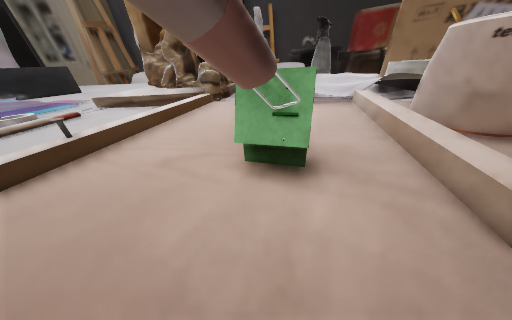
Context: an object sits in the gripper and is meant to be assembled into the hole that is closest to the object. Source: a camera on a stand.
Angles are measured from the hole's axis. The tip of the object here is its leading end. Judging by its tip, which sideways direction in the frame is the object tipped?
Right
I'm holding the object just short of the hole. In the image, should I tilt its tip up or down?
Up
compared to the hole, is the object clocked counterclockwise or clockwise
counterclockwise
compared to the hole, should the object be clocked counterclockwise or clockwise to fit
clockwise
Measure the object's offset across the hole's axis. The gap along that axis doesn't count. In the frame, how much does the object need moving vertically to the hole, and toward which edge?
1.9 mm, toward the bottom edge
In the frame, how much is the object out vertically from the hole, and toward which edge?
1.9 mm, toward the top edge
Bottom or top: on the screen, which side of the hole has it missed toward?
top
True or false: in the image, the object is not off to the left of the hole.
True
